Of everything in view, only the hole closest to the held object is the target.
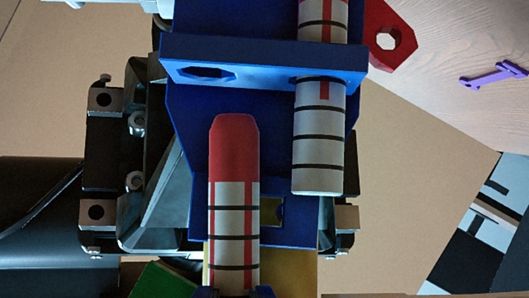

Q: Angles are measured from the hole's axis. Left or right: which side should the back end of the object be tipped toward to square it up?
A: Left
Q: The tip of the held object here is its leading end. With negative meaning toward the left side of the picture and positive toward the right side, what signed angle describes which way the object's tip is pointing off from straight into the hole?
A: -3°
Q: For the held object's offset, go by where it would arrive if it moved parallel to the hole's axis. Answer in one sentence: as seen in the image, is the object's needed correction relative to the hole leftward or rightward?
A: Its needed correction is leftward.
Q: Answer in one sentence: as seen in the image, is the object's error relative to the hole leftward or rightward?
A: Its error is rightward.
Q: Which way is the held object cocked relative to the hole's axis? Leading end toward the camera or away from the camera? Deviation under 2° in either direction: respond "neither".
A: neither
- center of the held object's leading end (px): (234,115)
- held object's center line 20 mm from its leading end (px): (233,228)
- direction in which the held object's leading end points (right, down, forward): [0.00, -1.00, 0.09]
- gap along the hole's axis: 7 mm
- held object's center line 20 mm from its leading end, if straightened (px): (227,228)
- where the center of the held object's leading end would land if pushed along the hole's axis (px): (236,76)
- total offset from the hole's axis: 5 mm
